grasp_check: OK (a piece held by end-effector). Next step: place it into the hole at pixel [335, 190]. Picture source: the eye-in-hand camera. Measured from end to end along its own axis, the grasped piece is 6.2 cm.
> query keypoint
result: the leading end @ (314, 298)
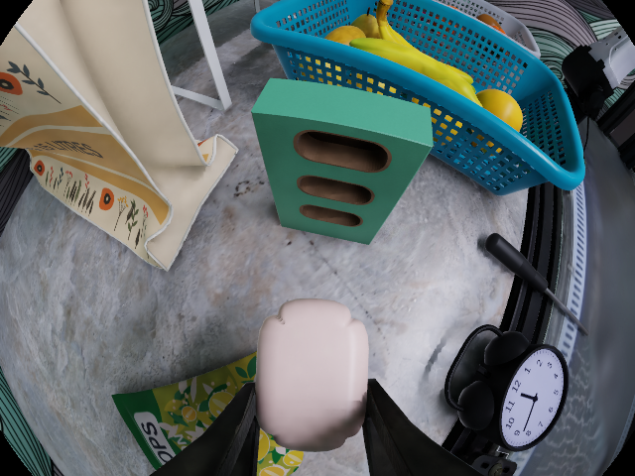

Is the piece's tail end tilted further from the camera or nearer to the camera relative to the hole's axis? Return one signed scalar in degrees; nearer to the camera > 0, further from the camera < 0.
+1
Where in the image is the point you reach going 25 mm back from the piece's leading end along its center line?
(312, 363)
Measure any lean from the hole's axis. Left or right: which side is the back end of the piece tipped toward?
Right
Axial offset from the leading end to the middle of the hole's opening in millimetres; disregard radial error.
65 mm
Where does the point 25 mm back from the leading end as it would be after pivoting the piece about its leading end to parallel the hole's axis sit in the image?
(300, 361)
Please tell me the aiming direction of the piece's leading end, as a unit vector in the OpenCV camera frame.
[0.04, -0.94, 0.35]
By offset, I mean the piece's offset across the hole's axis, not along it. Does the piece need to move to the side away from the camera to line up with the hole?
Yes
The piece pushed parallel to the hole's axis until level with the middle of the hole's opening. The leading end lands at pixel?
(344, 161)
